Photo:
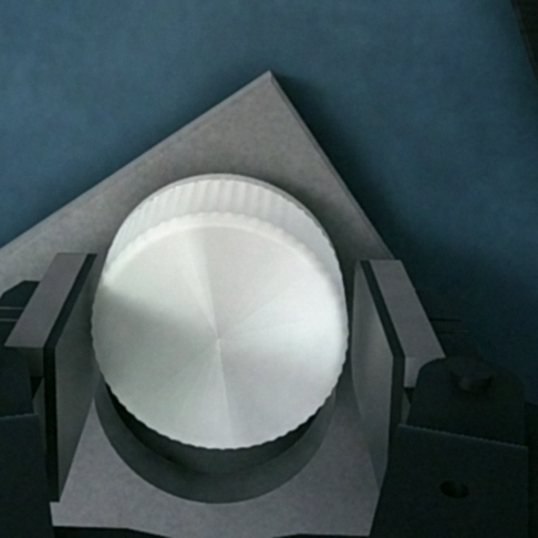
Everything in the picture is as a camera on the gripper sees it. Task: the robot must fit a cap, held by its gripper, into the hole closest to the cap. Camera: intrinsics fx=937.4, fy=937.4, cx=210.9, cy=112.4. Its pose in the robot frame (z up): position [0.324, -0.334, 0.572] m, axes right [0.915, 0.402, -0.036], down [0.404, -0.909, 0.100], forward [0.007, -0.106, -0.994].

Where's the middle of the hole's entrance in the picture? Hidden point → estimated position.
(213, 386)
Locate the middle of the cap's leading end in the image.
(223, 286)
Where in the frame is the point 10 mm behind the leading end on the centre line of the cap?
(221, 312)
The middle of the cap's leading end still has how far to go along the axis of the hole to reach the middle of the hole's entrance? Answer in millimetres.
5 mm
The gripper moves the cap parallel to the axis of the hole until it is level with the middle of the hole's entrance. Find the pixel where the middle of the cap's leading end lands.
(223, 277)
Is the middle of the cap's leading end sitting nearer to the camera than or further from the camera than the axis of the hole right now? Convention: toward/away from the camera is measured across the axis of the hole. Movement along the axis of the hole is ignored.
Nearer
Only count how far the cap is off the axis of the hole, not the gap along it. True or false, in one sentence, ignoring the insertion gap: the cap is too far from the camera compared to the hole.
False, it is not too far from the camera.
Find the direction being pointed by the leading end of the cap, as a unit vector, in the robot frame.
[-0.06, 0.14, -0.99]
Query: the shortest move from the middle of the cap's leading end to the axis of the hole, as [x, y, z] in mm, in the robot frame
[6.4, -19.2, 0.0]
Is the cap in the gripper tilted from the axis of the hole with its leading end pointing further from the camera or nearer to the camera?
Nearer
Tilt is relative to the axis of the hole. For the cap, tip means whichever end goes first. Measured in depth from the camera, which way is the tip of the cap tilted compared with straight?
Toward the camera
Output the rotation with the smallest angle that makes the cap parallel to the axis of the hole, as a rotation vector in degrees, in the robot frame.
[-8, -3, 0]
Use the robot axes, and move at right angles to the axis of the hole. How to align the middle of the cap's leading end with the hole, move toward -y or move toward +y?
-y
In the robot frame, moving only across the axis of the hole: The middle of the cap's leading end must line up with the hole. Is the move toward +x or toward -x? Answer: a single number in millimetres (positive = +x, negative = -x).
6
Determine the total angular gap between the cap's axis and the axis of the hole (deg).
9
